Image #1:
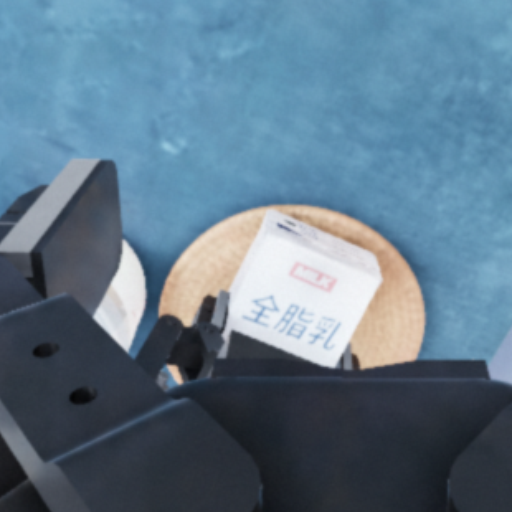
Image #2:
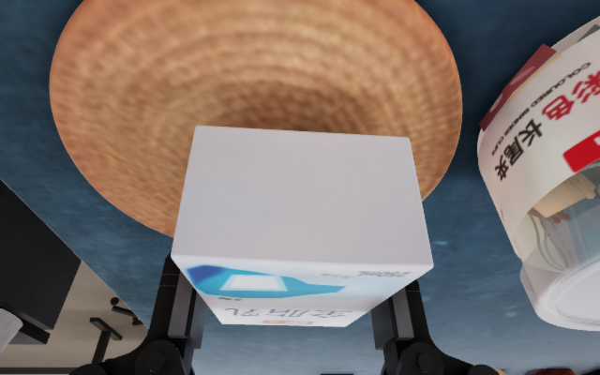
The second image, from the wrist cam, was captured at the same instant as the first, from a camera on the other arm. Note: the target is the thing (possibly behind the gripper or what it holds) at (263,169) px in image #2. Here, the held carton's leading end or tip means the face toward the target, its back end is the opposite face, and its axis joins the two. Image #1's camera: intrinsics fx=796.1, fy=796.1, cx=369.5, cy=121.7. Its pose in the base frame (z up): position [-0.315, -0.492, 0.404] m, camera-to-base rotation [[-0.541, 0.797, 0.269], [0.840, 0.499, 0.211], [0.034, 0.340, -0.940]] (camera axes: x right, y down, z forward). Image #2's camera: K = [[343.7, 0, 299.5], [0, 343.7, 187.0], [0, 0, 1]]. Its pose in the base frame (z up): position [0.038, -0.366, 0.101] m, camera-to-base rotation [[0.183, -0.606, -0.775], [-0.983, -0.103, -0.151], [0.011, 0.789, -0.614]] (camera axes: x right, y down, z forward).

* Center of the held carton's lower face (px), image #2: (292, 209)
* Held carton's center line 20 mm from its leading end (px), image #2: (292, 254)

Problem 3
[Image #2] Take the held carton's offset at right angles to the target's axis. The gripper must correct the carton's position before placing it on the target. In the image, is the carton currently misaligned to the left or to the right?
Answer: To the right

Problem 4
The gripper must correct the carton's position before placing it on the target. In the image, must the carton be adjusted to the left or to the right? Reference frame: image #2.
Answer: To the left

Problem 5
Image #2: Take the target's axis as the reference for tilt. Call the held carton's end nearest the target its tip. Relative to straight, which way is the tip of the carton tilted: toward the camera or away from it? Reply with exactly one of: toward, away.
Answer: toward

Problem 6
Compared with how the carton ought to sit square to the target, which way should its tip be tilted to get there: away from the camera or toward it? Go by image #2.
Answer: Away from the camera
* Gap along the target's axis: 9 mm
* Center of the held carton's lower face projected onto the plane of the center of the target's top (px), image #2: (292, 192)
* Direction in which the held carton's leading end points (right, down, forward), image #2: [0.00, -0.87, 0.50]
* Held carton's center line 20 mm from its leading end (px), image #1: (280, 328)

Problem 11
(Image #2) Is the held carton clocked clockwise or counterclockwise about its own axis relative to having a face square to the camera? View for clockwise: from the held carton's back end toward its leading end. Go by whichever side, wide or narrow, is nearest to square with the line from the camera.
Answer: Clockwise
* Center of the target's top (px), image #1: (291, 330)
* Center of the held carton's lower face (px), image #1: (280, 312)
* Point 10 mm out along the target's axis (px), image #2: (262, 189)
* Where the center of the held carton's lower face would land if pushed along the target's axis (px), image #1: (281, 303)

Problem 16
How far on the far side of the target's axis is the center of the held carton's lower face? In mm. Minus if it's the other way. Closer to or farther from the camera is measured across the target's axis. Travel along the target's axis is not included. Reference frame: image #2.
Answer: 15

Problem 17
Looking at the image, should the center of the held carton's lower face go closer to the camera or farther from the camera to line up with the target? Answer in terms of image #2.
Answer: Closer
